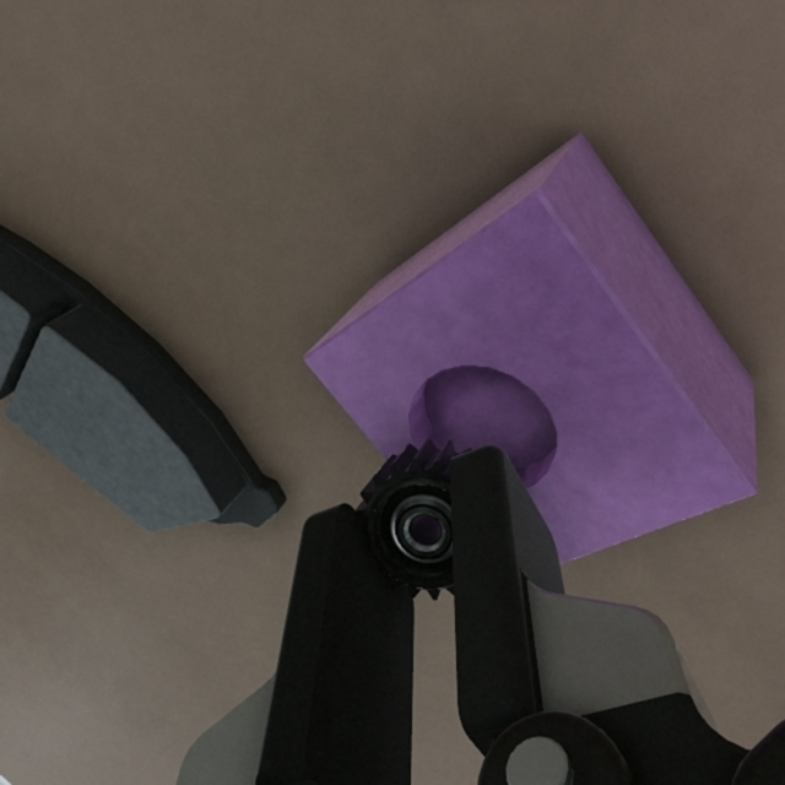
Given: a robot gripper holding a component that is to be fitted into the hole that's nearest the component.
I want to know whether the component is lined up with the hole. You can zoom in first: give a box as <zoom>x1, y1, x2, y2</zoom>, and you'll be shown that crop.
<zoom>360, 250, 720, 610</zoom>
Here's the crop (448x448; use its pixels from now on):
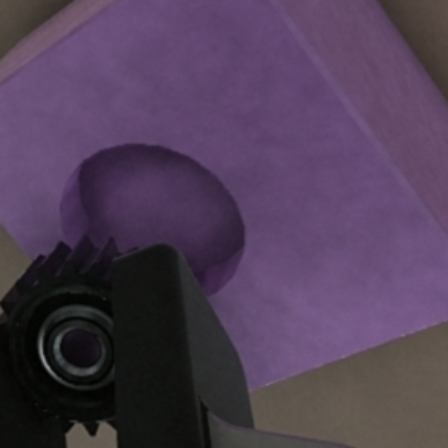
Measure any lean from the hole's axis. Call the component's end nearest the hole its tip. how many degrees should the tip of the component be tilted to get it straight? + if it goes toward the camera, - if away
+19°
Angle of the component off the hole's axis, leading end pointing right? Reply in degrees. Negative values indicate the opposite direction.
0
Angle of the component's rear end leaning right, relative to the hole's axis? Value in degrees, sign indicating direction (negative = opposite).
0
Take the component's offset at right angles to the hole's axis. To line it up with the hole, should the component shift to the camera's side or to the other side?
the camera's side
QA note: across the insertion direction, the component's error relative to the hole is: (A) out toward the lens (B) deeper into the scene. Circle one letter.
B
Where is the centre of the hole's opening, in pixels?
x=149, y=228
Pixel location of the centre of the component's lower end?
x=98, y=315
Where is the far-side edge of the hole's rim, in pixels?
x=116, y=293
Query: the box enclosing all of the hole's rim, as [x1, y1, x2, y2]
[60, 144, 244, 305]
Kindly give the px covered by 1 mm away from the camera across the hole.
7.0
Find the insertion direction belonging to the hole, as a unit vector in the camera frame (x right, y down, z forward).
[0.36, -0.49, 0.80]
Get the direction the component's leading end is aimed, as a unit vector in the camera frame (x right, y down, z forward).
[0.24, -0.21, 0.95]
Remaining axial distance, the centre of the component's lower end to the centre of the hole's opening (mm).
5.2 mm
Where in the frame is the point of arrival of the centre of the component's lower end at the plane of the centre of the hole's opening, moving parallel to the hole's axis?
x=111, y=289
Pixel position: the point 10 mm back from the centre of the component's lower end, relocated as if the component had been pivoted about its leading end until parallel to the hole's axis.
x=69, y=370
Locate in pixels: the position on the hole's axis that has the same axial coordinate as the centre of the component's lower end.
x=136, y=253
